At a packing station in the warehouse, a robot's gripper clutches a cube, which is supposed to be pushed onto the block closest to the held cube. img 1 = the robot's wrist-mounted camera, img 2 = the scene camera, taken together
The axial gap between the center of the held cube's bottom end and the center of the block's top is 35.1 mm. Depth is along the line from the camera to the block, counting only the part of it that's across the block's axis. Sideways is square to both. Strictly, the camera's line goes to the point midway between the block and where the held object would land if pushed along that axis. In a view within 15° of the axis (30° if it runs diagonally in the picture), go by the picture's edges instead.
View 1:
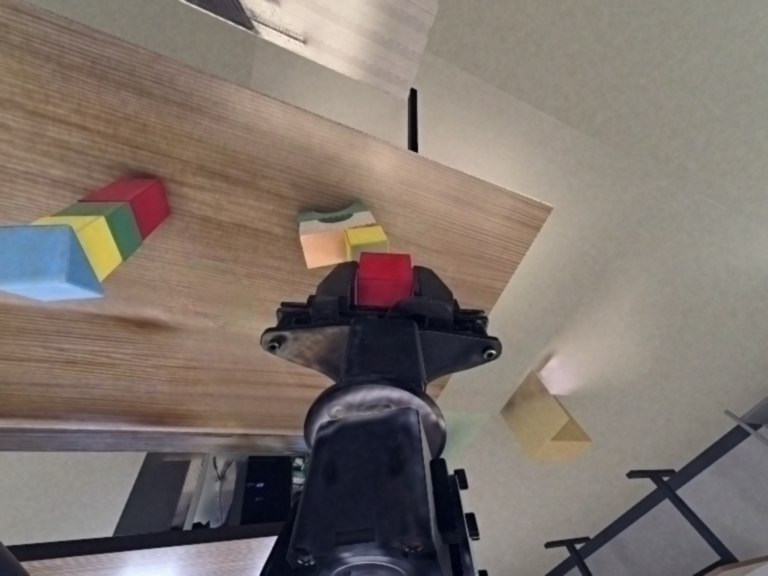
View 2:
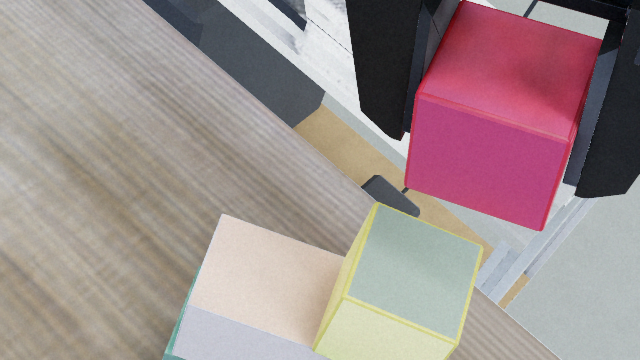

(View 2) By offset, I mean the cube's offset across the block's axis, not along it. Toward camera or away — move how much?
10 mm toward the camera.

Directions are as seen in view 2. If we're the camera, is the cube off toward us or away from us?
away from us

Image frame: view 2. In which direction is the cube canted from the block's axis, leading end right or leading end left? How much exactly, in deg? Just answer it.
right, 12 degrees

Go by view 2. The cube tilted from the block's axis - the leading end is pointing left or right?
right

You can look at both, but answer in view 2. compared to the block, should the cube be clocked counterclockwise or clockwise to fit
counterclockwise

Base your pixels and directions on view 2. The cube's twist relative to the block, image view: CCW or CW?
CW
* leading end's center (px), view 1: x=384, y=272
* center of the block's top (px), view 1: x=370, y=260
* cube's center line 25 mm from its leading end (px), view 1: x=384, y=295
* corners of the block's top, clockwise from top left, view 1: x=348, y=244, x=389, y=239, x=390, y=275, x=352, y=280
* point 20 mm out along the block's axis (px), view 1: x=375, y=274
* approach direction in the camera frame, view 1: [-0.22, -0.52, 0.83]
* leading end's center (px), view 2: x=490, y=161
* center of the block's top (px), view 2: x=416, y=269
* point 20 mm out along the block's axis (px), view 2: x=444, y=225
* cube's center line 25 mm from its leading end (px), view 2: x=509, y=83
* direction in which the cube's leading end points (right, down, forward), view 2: [-0.02, 0.60, 0.80]
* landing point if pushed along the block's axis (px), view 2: x=436, y=244
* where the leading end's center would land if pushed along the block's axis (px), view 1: x=373, y=249
